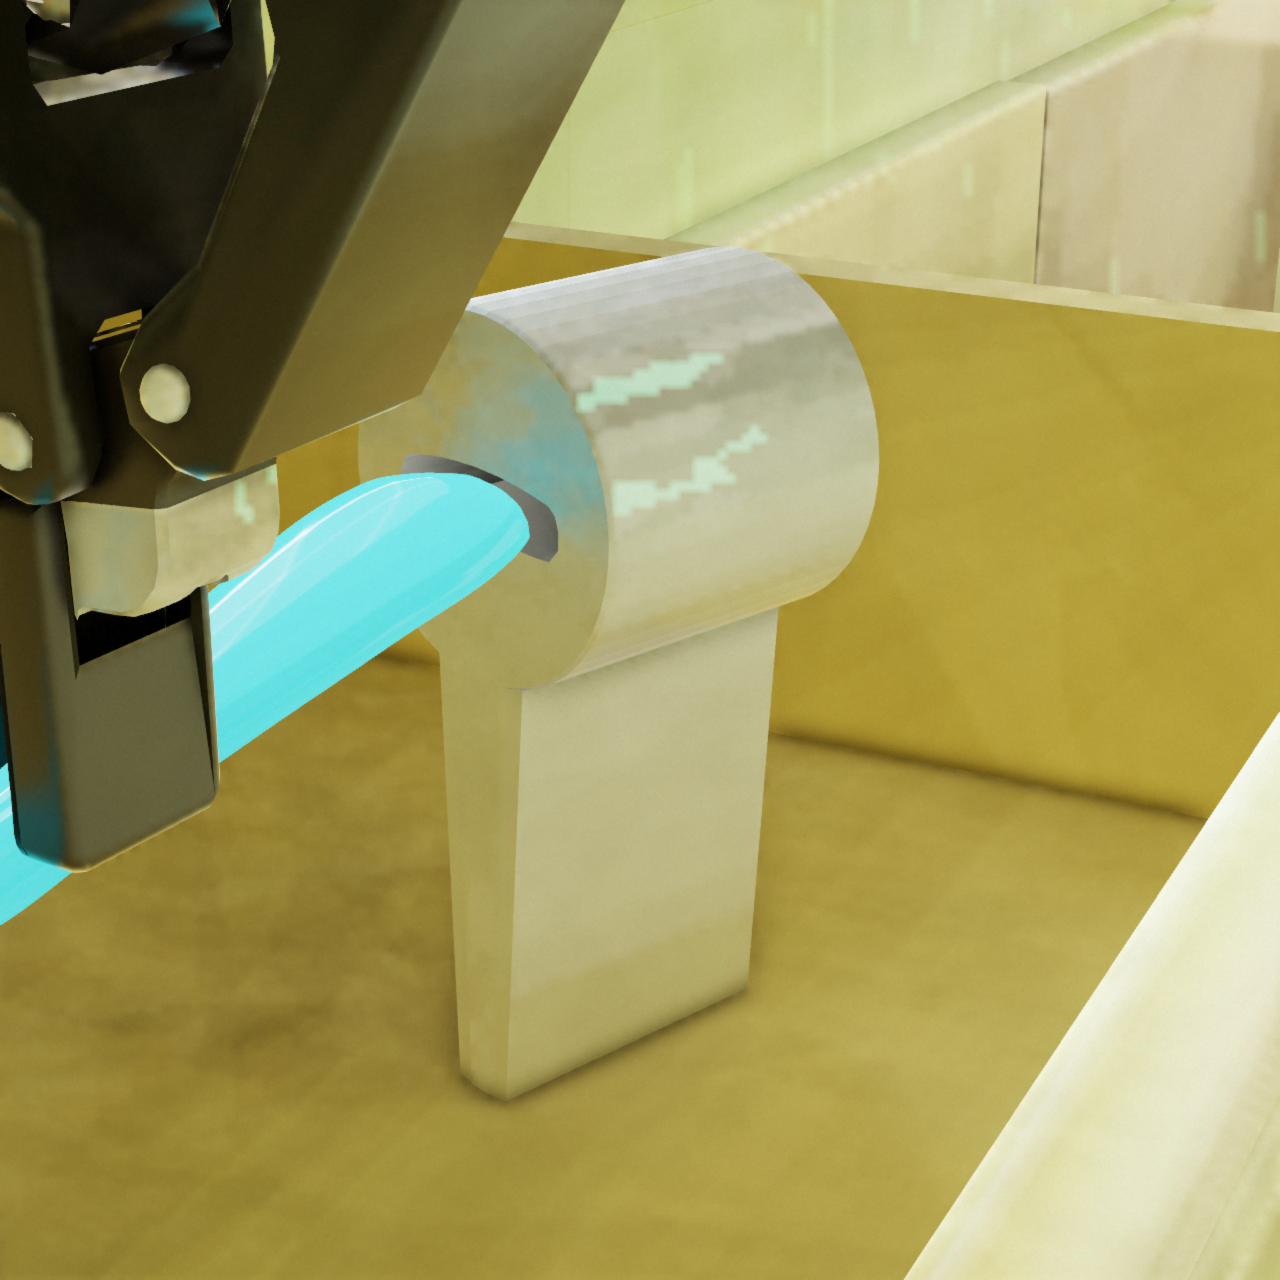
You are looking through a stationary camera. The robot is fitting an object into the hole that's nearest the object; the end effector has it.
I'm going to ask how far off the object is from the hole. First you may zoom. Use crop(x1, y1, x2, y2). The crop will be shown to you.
crop(0, 90, 750, 840)
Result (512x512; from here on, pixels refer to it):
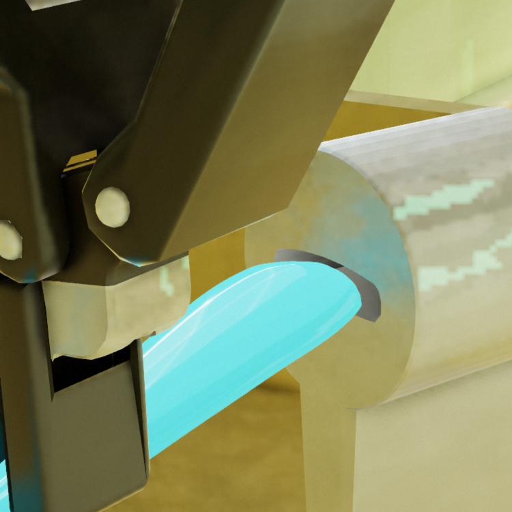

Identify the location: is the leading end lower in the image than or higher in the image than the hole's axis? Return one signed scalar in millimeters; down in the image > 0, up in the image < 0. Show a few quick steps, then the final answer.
Leading end at [320, 273], hole at [325, 280]
Gap along the axis ≈ 1.7 mm
Pushed straight in, it lands at [327, 271]
Its miss has a component of 8.1 px up in the image
Scale that way ≈ 5.81 px/mm
Offset = 8.1 / 5.81 = 1.4 mm
Answer: -1.4

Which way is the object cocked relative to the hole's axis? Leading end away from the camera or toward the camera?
away

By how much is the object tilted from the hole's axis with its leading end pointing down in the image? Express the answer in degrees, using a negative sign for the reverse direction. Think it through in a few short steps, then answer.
Leading end at [320, 273]
30 mm back along its center line: [214, 351]
If it were straight, that would be at [177, 312]
The difference has a component of 46.7 px down in the image
At about 6.25 px/mm, that's 46.7 / 6.25 = 7.5 mm
Its tail end leans asin(7.5 / 30) = 14° that way, so its leading end points up in the image
Answer: -14

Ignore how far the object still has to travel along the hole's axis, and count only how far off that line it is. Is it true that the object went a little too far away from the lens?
No

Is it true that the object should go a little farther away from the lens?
Yes
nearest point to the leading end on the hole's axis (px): [318, 282]
